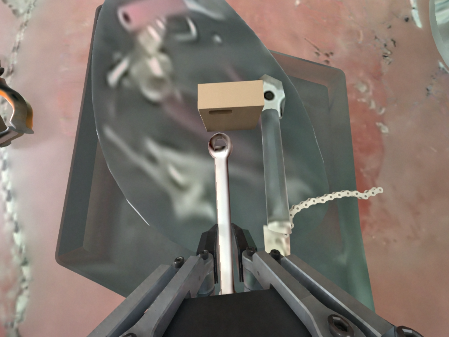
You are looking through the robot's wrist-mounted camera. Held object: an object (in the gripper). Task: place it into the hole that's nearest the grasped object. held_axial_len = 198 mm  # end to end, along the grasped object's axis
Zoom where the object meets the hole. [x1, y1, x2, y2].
[140, 70, 320, 250]
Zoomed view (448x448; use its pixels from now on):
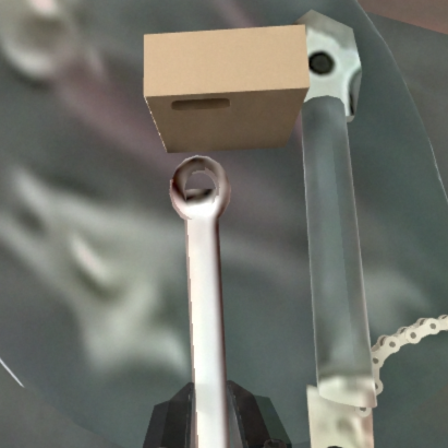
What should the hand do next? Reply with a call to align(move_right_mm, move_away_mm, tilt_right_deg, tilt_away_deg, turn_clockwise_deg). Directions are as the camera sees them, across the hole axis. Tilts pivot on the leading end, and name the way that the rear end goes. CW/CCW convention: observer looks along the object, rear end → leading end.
align(1.8, 3.6, -1, -9, 0)
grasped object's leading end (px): (197, 155)
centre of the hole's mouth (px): (200, 104)
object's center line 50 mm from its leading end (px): (203, 272)
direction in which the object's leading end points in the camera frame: [-0.05, -1.00, 0.01]
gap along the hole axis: 25.9 mm
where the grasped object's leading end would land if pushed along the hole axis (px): (196, 99)
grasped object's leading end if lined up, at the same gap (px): (202, 158)
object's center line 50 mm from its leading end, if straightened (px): (200, 272)
